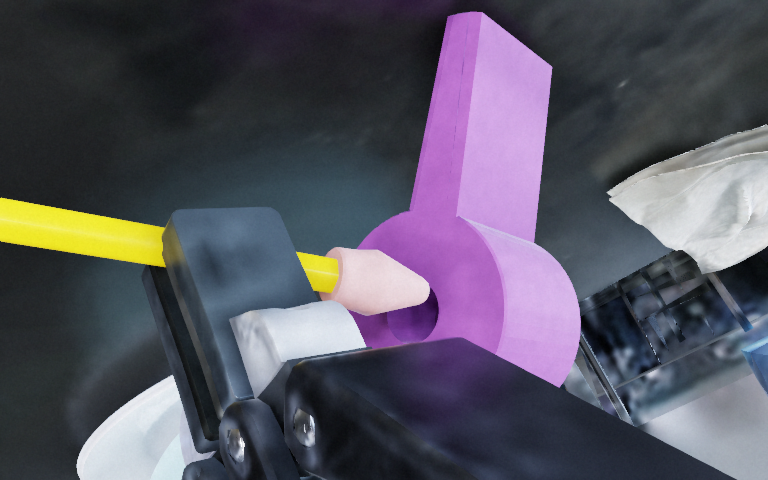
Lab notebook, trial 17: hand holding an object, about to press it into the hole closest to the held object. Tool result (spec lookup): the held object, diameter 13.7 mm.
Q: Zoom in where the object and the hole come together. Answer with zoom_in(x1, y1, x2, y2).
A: zoom_in(230, 110, 600, 480)
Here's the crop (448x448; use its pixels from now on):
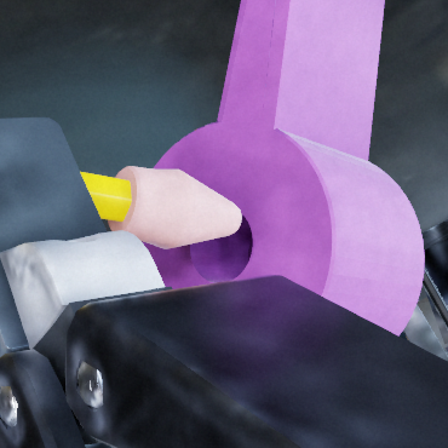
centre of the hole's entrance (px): [220, 244]
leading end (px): [233, 219]
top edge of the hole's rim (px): [227, 206]
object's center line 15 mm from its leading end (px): [159, 207]
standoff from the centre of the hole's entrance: 9.9 mm
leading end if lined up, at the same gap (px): [188, 239]
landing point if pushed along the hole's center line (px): [264, 225]
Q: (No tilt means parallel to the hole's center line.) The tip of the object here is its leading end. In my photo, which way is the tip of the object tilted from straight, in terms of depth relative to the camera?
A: Toward the camera
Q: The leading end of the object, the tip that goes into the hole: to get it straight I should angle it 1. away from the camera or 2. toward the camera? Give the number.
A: 1
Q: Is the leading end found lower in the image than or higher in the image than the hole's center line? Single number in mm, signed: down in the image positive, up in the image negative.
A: -4.9
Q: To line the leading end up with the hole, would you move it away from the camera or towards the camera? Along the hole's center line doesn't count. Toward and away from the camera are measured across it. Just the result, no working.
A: away
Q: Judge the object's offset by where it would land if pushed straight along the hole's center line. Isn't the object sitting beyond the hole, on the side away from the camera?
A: No
